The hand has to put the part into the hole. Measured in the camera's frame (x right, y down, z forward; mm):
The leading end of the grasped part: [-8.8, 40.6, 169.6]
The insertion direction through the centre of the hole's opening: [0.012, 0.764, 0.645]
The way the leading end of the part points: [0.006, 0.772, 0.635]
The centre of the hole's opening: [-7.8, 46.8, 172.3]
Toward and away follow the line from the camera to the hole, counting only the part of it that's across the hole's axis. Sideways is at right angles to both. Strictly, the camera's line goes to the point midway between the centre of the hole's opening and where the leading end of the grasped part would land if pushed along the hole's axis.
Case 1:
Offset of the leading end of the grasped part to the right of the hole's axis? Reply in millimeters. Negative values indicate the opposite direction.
-1
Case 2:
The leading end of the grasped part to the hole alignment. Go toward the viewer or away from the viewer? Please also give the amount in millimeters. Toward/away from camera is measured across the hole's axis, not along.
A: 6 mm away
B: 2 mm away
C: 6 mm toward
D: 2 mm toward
D
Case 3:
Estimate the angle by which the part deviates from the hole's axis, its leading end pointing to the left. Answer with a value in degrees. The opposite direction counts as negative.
0
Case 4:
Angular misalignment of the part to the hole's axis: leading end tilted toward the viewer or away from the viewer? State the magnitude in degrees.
1 deg toward
